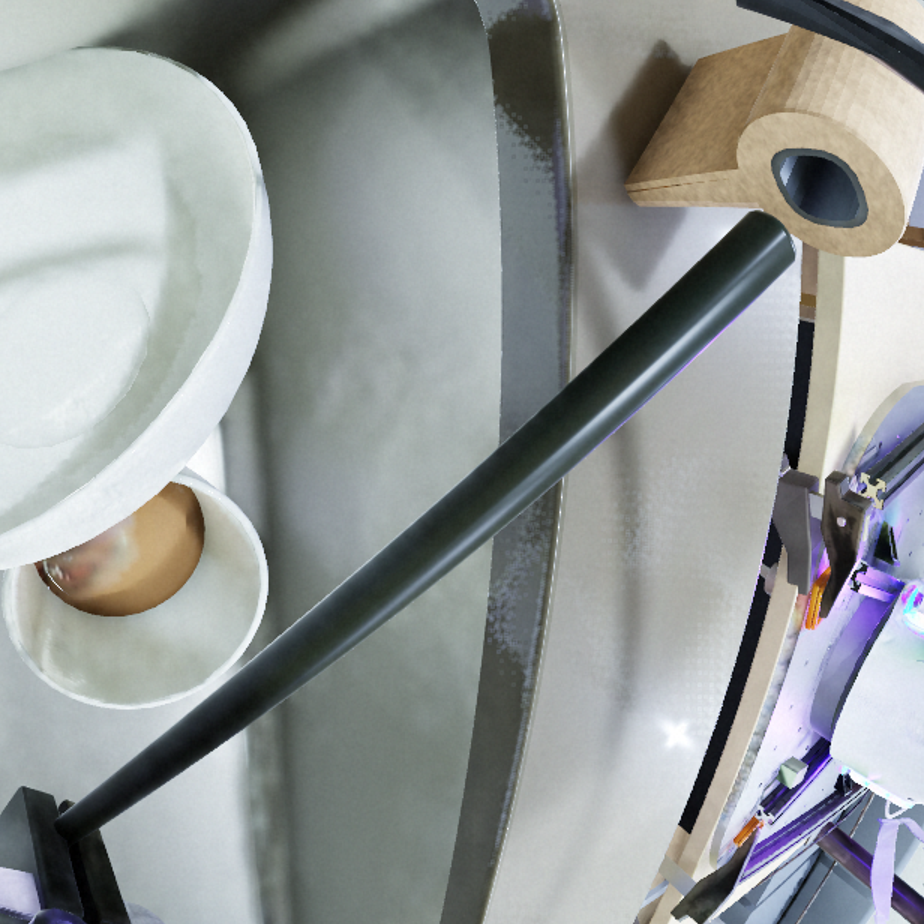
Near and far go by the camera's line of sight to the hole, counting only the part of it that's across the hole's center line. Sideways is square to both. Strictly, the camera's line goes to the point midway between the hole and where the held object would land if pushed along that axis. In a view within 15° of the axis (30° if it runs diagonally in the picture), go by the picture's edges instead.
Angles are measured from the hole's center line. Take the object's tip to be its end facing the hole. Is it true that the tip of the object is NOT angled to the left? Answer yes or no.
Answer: yes

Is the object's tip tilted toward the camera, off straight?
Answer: Yes.

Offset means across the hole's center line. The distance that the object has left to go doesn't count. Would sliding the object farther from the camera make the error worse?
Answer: No

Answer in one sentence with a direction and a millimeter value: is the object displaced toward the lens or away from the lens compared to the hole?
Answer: It is displaced 8.3 mm toward the lens.

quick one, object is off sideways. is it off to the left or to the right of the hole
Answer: to the left
